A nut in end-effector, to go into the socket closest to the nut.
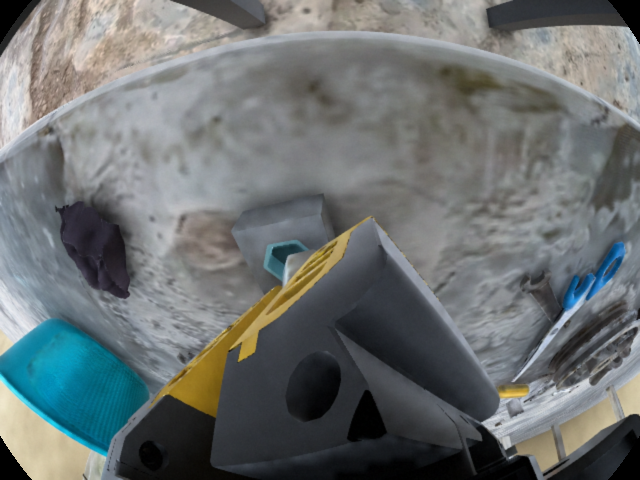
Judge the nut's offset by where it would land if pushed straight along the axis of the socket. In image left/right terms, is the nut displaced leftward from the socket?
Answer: No
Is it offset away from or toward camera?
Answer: Toward
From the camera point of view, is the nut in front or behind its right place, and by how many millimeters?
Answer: In front, 3.2 mm
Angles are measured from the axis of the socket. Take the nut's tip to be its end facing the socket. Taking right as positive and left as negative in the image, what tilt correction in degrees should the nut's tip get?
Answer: 9°
